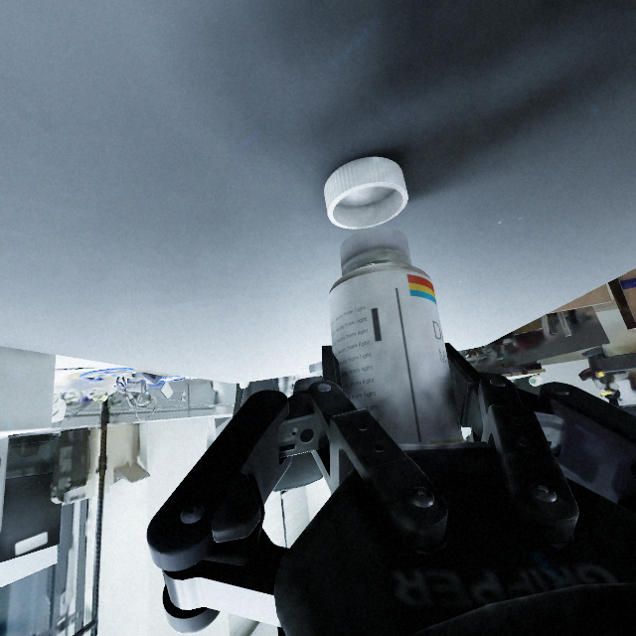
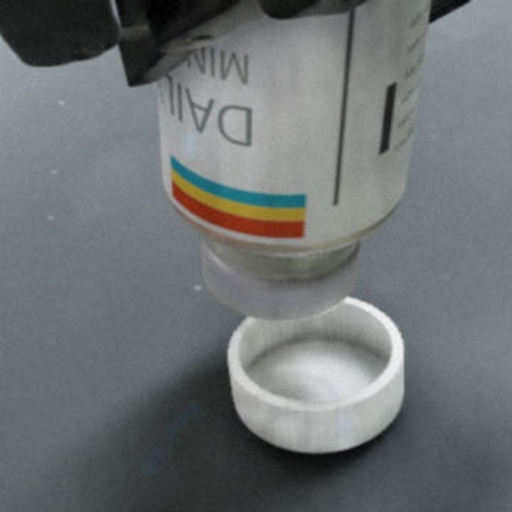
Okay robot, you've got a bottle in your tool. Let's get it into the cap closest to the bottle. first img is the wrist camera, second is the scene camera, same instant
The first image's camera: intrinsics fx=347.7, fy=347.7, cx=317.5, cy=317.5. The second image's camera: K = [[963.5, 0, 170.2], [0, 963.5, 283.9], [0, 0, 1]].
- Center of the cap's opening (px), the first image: [367, 208]
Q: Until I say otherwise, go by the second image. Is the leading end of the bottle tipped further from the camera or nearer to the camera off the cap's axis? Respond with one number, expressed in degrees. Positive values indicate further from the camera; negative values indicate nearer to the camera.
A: 3
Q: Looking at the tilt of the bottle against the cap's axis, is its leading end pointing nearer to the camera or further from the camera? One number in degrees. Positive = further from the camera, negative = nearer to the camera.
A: 3
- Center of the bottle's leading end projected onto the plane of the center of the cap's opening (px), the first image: [368, 220]
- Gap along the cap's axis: 15.8 mm
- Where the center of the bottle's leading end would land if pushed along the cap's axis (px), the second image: [284, 322]
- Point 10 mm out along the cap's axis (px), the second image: [311, 313]
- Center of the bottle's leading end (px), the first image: [373, 247]
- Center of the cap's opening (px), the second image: [314, 347]
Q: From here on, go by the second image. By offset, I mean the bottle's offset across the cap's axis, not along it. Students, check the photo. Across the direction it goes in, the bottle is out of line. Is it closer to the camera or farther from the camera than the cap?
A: Farther
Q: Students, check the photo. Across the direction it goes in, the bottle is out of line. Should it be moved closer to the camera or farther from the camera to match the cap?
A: Closer
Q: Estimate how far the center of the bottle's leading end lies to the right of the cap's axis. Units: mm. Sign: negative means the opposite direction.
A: -6.5
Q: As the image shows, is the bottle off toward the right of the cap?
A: No
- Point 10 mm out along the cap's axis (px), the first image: [370, 226]
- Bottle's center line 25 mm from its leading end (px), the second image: [282, 177]
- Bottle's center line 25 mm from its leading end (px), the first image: [379, 291]
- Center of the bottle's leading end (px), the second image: [278, 268]
